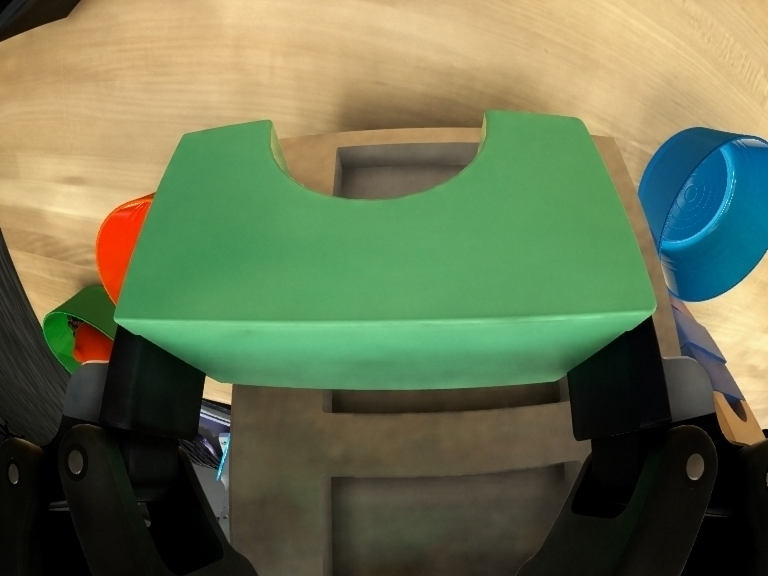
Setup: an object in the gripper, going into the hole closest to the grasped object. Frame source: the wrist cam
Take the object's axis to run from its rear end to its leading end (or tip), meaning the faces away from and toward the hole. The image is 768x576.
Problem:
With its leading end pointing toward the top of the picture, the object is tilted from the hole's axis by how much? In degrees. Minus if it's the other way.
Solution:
-5
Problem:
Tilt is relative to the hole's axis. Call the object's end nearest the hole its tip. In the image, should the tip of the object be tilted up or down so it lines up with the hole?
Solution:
up
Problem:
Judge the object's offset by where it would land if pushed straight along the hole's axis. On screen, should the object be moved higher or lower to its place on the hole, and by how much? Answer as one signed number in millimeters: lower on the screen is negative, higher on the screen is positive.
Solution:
-2.3 mm
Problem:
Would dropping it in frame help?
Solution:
Yes
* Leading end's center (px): x=386, y=304
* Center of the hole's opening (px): x=452, y=343
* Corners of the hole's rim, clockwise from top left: x=326, y=283, x=560, y=276, x=578, y=400, x=321, y=413
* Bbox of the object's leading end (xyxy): [219, 231, 560, 384]
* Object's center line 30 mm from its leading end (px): x=374, y=223
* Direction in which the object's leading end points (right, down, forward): [0.06, 0.45, 0.89]
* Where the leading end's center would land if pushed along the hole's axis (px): x=392, y=337
